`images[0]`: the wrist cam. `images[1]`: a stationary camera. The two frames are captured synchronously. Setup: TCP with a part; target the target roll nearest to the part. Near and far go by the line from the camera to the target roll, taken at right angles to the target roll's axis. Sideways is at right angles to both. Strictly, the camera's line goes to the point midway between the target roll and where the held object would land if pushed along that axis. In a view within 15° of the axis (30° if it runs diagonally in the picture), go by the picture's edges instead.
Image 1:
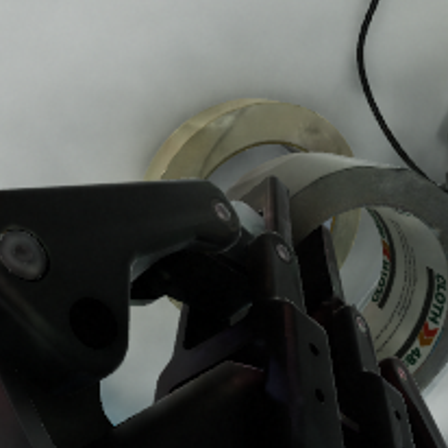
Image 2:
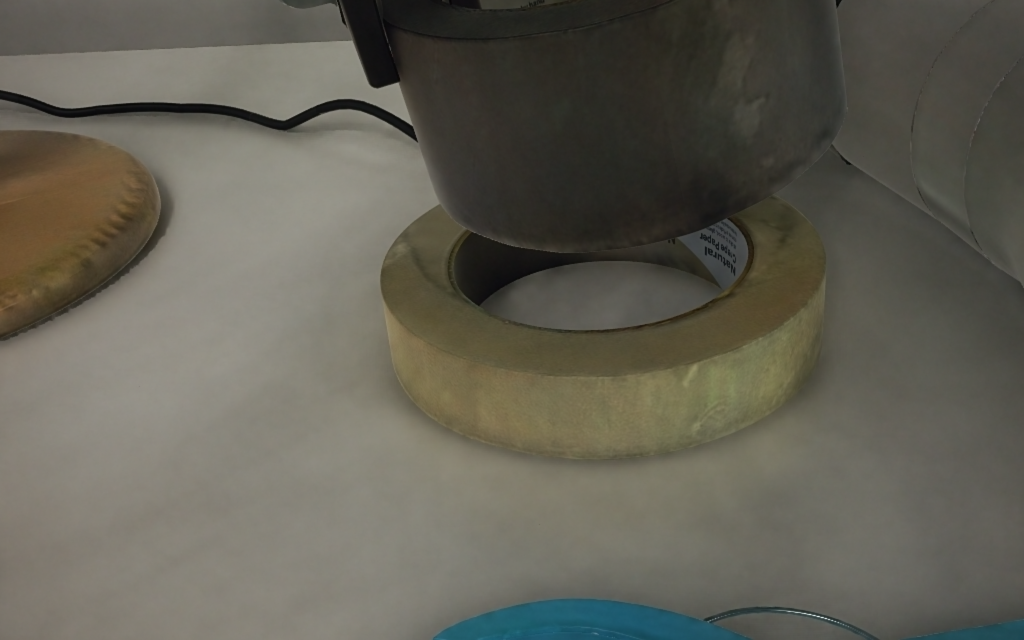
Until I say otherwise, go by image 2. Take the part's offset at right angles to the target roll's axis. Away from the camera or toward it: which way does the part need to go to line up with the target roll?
away

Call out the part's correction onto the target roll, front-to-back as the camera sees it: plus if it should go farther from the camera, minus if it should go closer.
+4 mm

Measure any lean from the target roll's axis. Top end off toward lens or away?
toward

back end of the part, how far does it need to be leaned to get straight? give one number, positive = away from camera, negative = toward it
+4°

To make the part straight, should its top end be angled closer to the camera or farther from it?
It should be angled farther from the camera.

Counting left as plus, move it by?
11 mm

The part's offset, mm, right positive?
11 mm

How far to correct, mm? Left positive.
11 mm

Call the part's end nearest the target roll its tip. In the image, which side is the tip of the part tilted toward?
Right

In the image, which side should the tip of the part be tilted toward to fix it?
Left
